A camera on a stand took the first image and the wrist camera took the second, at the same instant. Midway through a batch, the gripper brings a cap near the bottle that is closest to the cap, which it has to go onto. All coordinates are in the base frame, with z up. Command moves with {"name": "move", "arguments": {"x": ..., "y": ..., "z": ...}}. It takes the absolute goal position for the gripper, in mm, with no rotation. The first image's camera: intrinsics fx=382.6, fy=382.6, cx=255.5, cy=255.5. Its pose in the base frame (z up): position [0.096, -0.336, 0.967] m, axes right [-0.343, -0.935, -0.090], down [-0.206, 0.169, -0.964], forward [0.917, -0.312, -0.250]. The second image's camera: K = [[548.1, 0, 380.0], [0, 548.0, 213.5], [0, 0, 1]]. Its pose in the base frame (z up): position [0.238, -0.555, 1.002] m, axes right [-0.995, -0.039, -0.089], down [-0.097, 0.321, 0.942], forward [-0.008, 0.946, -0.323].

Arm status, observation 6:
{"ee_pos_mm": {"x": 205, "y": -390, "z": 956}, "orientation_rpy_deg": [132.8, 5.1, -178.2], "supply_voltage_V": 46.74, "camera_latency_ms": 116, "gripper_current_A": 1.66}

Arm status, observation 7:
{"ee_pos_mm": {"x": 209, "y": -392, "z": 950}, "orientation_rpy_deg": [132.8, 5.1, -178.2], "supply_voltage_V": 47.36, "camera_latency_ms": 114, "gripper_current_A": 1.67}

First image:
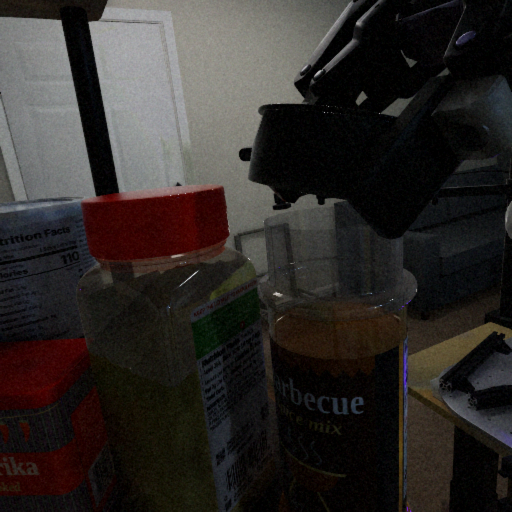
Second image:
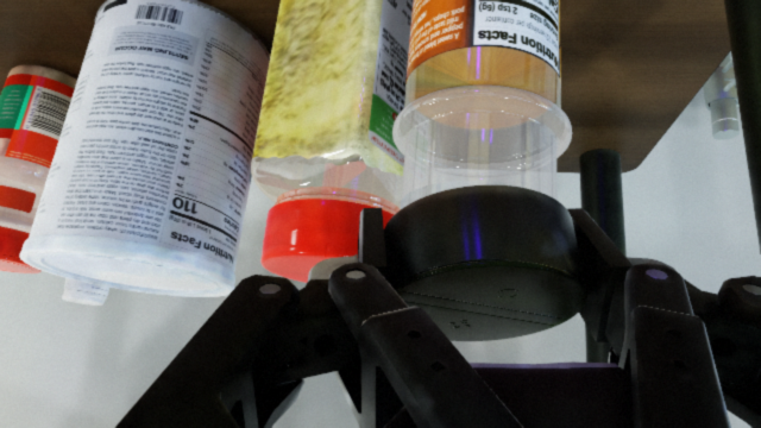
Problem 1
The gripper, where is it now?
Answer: {"x": 209, "y": -392, "z": 950}
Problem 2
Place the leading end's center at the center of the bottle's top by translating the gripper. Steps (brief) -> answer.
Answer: Now at {"x": 209, "y": -392, "z": 950}
Move by {"x": 0, "y": 0, "z": -29}
x: 209 + 0 = 209
y: -392 + 0 = -392
z: 950 - 29 = 921
So: {"name": "move", "arguments": {"x": 209, "y": -392, "z": 921}}
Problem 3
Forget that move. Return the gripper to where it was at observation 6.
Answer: {"name": "move", "arguments": {"x": 205, "y": -390, "z": 956}}
